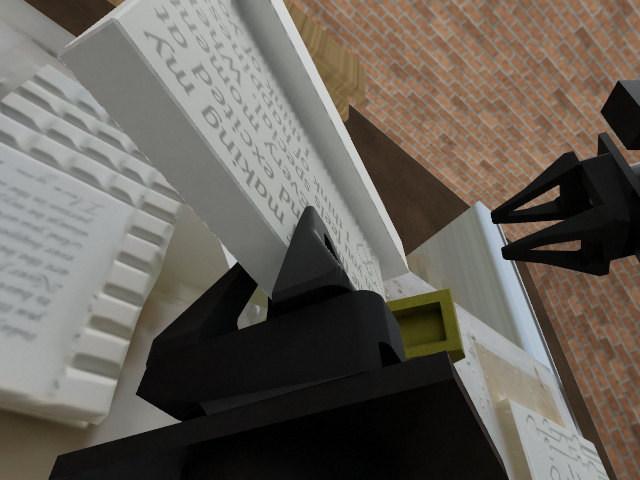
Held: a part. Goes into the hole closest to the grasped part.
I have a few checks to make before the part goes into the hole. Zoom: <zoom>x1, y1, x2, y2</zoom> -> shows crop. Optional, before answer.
<zoom>190, 60, 580, 450</zoom>
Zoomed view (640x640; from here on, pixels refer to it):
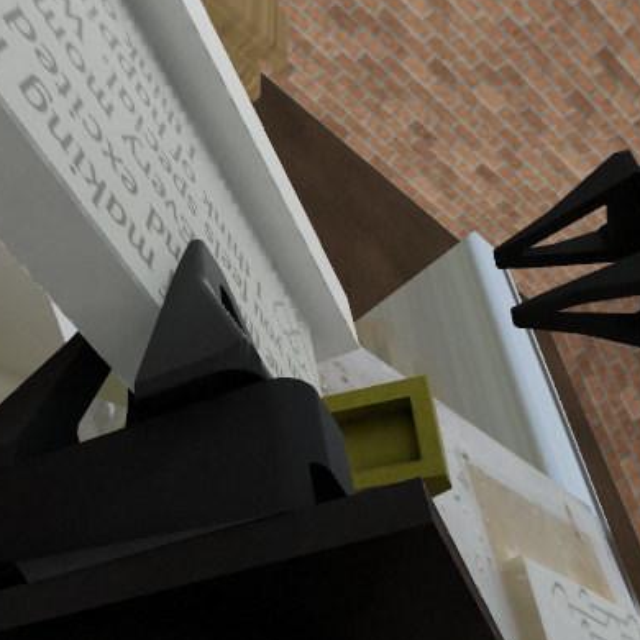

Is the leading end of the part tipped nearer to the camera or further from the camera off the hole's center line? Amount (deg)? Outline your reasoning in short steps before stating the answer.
If it were straight, the part would be seen about 41° from end-on
It's seen about 46° from end-on
Its rear end leans 46 - 41 = 5° further from the camera, so its leading end points nearer to the camera
=> nearer, 5°

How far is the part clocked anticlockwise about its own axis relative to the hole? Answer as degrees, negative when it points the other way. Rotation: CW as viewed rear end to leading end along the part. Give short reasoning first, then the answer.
Across its leading end, its midline runs from (262, 355) to (353, 322)
Matched to the hole, that would run from (261, 351) to (354, 326)
So it's rolled about 6° anticlockwise
=> 6

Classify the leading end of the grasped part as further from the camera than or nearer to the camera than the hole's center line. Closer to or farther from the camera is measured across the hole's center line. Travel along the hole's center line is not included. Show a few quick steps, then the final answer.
Leading end at (306, 339), hole at (369, 435)
Gap along the axis ≈ 102.6 mm
Pushed straight in, it lands at (366, 440)
Its miss has a component of 2.6 px nearer to the camera
Scale that way ≈ 1.55 px/mm
Offset = 2.6 / 1.55 = 1.7 mm
=> nearer
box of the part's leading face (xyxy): [259, 297, 360, 382]
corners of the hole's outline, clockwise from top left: (323, 414), (409, 395), (421, 459), (328, 476)
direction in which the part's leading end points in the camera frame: [0.44, 0.66, 0.60]
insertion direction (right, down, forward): [0.42, 0.61, 0.67]
